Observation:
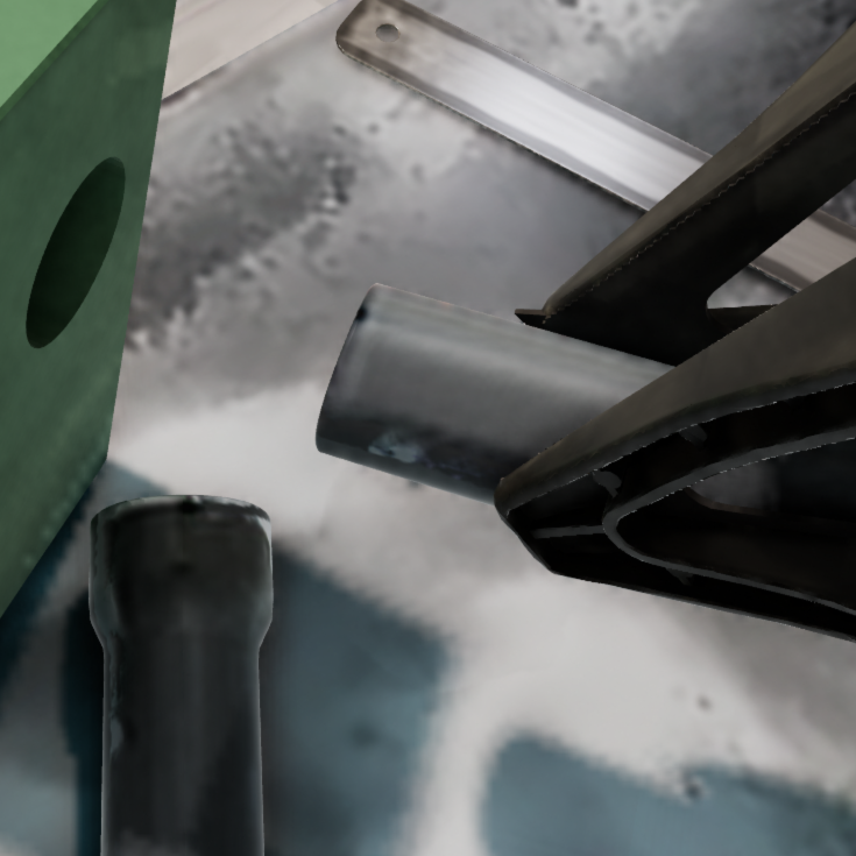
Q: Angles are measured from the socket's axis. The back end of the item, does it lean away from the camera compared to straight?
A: No

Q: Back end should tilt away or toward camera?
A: away

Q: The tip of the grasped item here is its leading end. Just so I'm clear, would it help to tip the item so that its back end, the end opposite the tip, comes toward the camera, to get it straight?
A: No

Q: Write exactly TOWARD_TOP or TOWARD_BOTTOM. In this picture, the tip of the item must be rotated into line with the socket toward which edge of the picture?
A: TOWARD_TOP

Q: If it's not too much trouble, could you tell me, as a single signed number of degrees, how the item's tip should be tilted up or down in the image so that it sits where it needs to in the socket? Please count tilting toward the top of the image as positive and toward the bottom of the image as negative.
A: +7.3°

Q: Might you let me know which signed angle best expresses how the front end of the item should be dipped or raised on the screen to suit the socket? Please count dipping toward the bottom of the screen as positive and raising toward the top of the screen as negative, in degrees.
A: -7.3°

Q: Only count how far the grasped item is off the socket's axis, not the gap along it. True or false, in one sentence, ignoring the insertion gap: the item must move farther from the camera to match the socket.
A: False, it must not move farther from the camera.

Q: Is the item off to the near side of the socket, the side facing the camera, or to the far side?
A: far
